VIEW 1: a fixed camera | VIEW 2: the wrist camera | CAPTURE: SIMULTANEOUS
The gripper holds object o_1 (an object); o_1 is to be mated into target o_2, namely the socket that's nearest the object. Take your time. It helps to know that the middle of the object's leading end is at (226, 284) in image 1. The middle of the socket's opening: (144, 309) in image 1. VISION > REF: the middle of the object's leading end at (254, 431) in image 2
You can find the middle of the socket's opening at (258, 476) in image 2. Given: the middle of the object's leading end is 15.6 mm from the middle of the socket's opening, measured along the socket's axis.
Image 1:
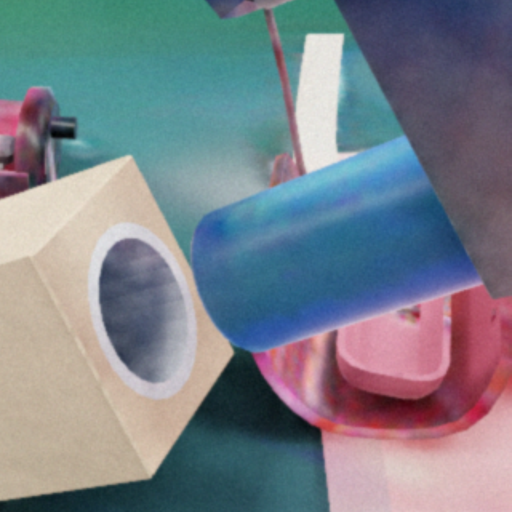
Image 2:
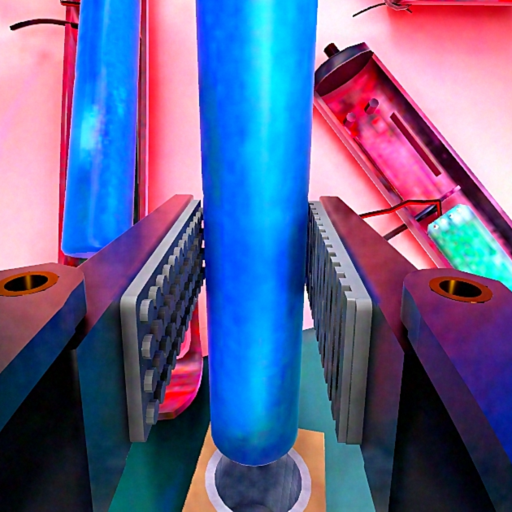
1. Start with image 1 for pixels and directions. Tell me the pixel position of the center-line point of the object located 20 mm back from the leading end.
(333, 247)
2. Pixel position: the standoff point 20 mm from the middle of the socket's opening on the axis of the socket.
(243, 284)
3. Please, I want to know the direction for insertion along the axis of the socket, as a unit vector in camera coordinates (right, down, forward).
[-0.73, 0.26, 0.63]
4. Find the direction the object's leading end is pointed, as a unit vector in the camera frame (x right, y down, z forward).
[-0.74, 0.34, 0.58]
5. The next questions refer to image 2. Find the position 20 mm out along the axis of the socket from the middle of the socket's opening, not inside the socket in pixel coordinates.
(264, 421)
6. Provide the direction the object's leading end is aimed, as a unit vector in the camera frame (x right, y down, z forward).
[-0.01, 0.95, 0.31]
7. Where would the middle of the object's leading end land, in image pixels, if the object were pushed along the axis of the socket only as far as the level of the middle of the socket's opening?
(250, 474)
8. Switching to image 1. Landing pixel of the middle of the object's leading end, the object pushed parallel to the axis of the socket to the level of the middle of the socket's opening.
(151, 303)
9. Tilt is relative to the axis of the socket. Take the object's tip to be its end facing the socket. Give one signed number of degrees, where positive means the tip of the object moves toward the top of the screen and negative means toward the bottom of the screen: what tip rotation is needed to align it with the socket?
5
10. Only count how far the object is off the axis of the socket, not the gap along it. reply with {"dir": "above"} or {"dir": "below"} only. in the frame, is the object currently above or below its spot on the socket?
{"dir": "above"}
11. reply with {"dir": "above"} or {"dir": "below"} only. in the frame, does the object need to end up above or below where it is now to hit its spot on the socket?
{"dir": "below"}
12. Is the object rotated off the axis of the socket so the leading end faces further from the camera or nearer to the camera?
Nearer
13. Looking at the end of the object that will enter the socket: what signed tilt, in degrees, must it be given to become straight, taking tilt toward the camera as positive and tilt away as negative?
-3°
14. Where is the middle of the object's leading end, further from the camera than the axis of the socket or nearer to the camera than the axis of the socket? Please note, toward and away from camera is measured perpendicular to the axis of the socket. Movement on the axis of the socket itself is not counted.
Further
